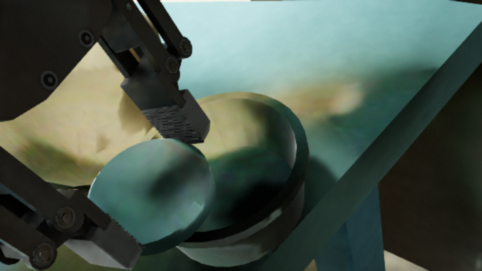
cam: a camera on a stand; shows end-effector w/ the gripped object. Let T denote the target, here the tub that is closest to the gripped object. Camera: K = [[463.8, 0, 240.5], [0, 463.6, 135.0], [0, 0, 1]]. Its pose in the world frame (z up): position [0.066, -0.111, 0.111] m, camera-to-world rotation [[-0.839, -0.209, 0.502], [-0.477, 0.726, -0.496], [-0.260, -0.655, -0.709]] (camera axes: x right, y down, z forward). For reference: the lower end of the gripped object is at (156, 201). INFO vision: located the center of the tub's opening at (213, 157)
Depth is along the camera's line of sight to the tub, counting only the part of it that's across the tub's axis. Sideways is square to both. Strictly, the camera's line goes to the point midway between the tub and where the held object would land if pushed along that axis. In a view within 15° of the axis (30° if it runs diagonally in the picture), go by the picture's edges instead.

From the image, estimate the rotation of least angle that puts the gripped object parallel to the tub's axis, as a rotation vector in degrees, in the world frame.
[-1, 3, 0]
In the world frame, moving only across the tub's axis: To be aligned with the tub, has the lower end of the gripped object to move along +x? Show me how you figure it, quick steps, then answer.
Move right ≈ 25.6 mm, along [-0.54, -0.84, 0.00]
Move farther from the camera ≈ 8.6 mm, along [0.84, -0.54, 0.00]
x: 25.6 × -0.54 + 8.6 × 0.84 = -6.6 mm
=> No
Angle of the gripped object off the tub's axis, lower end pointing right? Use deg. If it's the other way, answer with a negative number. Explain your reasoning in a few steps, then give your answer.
Lower end at (156, 201)
10 mm back along its center line: (146, 185)
If it were straight, that would be at (145, 185)
The difference has a component of 1.4 px right
At about 3.03 px/mm, that's 1.4 / 3.03 = 0.5 mm
Its upper end leans asin(0.5 / 10) = 3° that way, so its lower end points left
=> -3
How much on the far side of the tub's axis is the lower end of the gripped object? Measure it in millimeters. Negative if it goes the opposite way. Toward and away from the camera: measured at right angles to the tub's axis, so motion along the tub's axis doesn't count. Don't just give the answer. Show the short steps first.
Lower end at (156, 201), tub at (213, 157)
Gap along the axis ≈ 4.1 mm
Pushed straight in, it lands at (161, 208)
Its miss has a component of 17.1 px closer to the camera
Scale that way ≈ 1.99 px/mm
Offset = 17.1 / 1.99 = 8.6 mm
=> -8.6
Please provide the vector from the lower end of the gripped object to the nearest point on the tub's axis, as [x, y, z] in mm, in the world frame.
[-6.5, -26.2, 0.0]
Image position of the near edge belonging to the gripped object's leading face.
(179, 247)
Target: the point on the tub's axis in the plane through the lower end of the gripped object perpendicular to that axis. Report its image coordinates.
(209, 150)
